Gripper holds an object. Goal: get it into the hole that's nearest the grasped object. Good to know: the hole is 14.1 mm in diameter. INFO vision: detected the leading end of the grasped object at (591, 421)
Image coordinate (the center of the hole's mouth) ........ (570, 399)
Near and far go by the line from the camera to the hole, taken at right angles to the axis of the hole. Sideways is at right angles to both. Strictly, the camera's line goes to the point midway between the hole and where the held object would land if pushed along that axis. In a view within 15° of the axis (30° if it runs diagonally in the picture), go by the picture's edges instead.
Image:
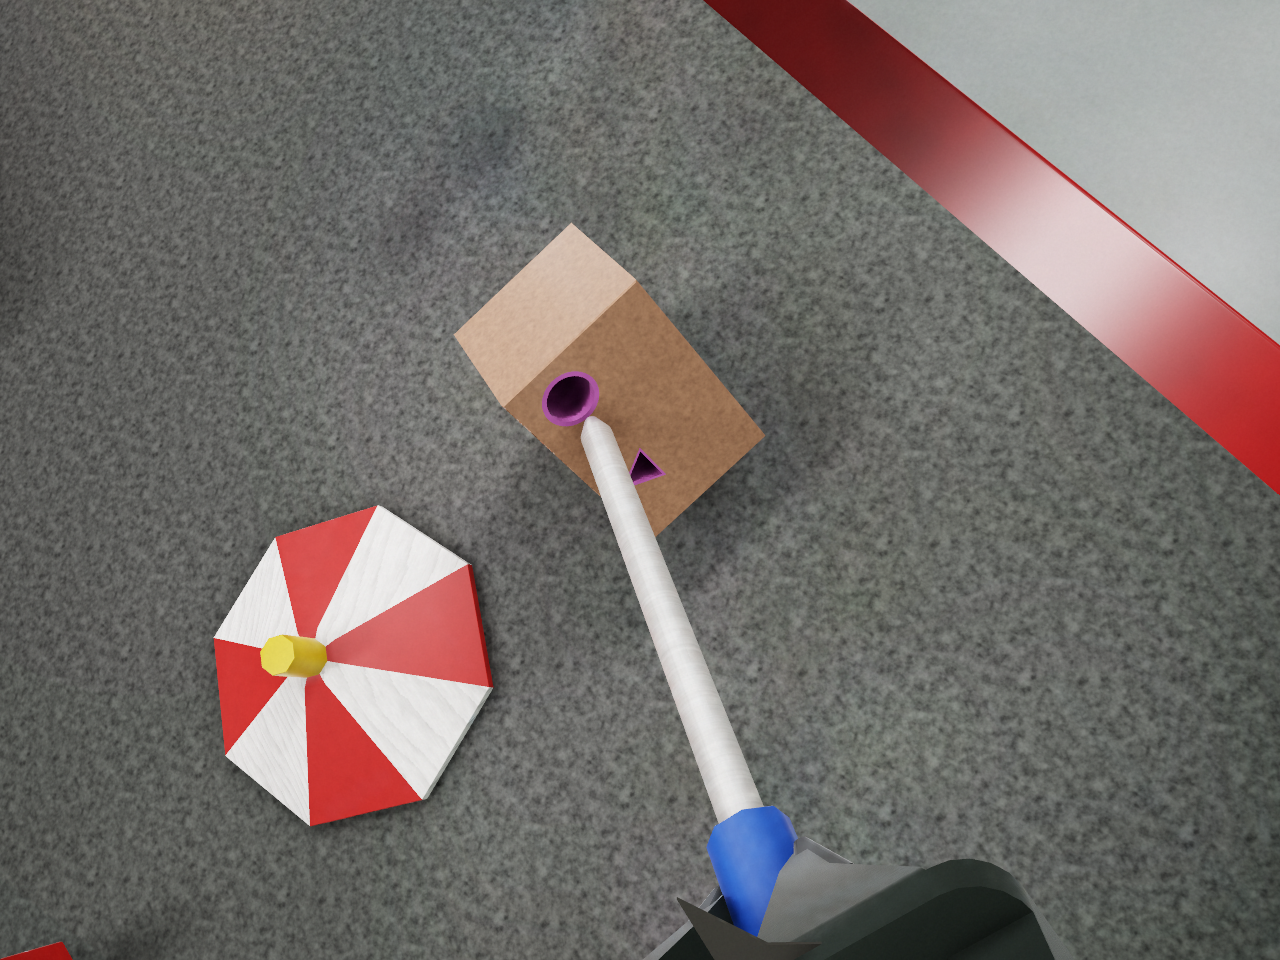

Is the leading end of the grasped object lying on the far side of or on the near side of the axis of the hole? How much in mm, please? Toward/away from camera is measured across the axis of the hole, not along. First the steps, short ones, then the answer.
Leading end at (591, 421), hole at (570, 399)
Gap along the axis ≈ 2.1 mm
Pushed straight in, it lands at (588, 418)
Its miss has a component of 25.6 px to the far side
Scale that way ≈ 2.94 px/mm
Offset = 25.6 / 2.94 = 8.7 mm
Answer: 8.7 mm to the far side
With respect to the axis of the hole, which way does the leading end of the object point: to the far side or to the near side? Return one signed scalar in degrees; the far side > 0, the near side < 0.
0
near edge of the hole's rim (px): (557, 382)
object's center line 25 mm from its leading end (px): (611, 475)
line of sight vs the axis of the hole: 34 degrees
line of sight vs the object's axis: 38 degrees
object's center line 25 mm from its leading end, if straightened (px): (626, 465)
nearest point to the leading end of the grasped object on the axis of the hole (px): (573, 402)
